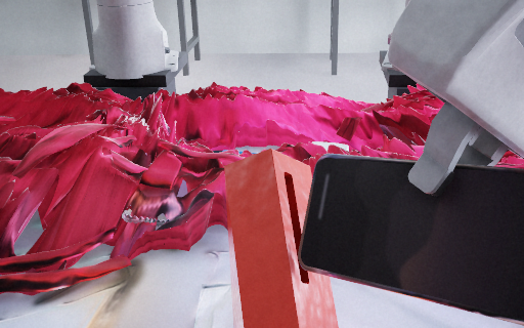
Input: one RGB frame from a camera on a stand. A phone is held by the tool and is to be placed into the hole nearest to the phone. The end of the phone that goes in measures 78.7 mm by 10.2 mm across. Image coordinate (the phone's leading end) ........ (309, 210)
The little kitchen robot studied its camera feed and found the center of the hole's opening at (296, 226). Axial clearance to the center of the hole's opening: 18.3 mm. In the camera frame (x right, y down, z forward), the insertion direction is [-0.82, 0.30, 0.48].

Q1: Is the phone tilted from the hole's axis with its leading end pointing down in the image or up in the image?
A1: up

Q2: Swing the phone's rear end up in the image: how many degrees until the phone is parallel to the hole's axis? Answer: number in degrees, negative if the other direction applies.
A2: 22

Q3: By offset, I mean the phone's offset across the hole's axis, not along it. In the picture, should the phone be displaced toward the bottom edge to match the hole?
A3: Yes

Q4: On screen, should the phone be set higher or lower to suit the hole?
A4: lower

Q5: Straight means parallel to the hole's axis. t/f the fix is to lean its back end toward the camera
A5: false

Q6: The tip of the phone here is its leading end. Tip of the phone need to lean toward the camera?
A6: Yes

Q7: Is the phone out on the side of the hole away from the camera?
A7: No

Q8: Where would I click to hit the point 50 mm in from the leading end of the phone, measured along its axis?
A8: (375, 221)

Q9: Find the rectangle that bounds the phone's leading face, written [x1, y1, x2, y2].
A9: [295, 160, 322, 260]

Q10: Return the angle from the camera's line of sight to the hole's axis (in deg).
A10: 63 deg

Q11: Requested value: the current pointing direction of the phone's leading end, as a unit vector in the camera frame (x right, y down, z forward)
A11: [-0.77, -0.09, 0.64]

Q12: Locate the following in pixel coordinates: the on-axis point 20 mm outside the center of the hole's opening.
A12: (321, 219)

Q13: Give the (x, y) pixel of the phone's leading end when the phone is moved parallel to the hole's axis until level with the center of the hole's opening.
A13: (286, 217)

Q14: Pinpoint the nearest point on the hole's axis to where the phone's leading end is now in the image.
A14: (319, 219)
